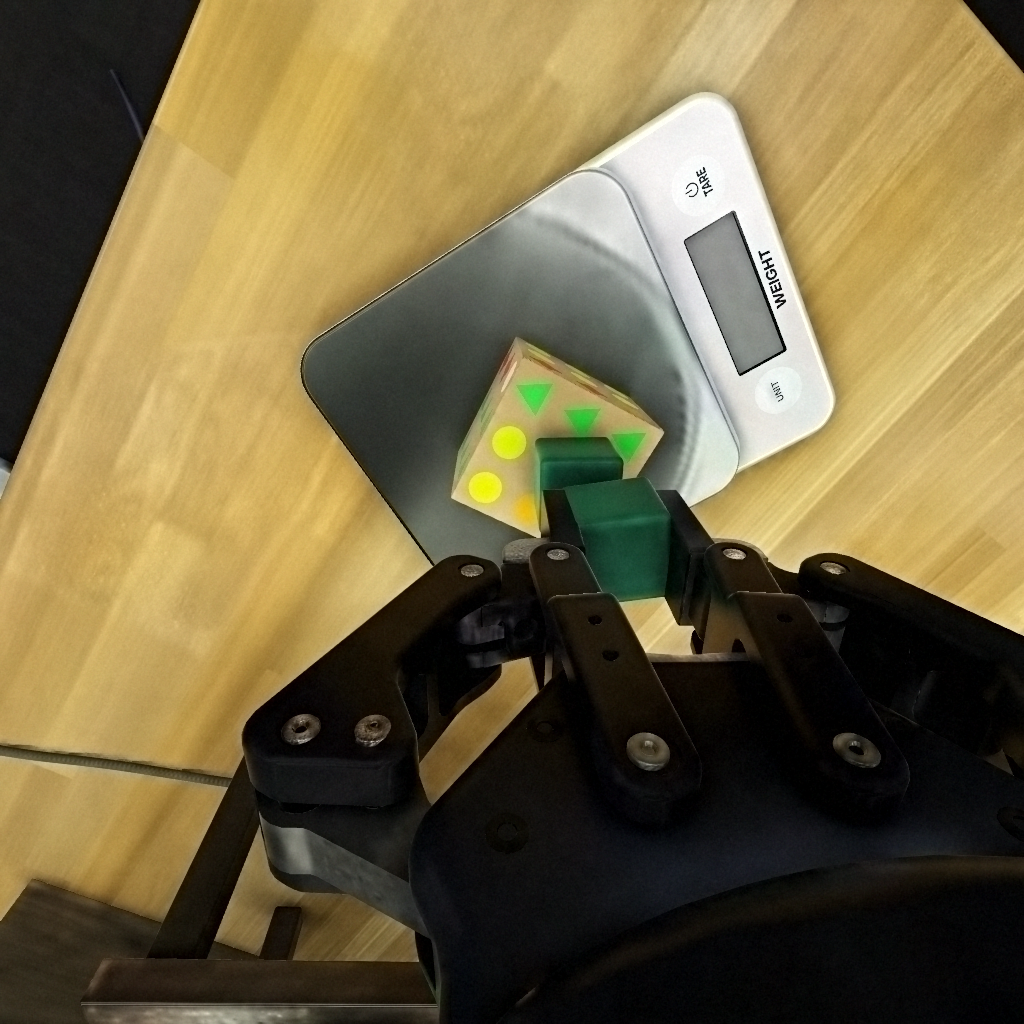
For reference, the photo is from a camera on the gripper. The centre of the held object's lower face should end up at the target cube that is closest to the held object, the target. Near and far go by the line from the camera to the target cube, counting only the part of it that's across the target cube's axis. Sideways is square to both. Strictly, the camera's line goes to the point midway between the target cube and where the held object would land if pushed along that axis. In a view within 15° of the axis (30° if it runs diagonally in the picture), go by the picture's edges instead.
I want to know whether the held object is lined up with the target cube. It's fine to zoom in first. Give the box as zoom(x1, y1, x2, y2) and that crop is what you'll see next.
zoom(480, 430, 690, 640)
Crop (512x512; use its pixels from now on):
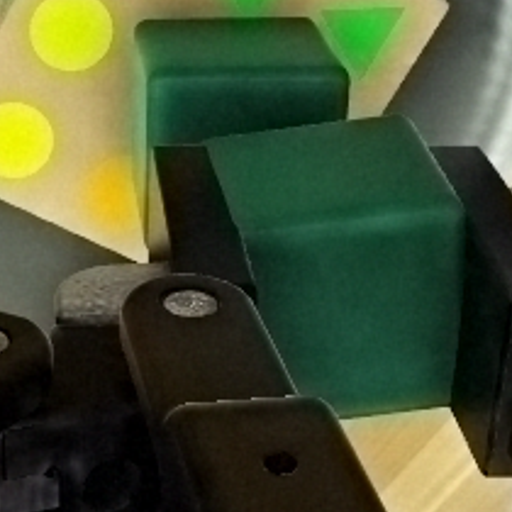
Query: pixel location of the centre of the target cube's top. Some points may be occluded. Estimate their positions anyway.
(246, 167)
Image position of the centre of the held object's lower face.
(307, 217)
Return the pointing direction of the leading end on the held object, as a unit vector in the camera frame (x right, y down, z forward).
[-0.02, -0.43, 0.90]
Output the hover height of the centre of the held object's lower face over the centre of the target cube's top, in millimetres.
10.5
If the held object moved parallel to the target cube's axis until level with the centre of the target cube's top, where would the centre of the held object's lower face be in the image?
(292, 184)
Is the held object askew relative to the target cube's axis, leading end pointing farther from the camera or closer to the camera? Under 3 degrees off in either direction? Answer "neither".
neither
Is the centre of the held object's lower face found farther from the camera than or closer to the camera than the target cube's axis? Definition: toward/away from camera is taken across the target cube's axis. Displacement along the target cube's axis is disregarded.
farther
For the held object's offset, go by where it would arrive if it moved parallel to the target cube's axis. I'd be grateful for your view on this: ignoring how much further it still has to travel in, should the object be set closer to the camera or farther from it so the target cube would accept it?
closer
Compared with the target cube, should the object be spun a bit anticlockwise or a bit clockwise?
clockwise
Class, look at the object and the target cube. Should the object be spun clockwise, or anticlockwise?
clockwise
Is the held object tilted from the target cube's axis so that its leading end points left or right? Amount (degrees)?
1 degree right
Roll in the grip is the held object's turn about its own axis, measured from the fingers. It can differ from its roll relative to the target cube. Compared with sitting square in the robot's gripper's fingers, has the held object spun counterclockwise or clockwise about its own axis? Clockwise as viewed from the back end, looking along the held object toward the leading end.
counterclockwise
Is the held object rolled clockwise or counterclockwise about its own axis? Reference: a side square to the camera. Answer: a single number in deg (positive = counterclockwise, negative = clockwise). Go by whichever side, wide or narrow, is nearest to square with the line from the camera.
-15
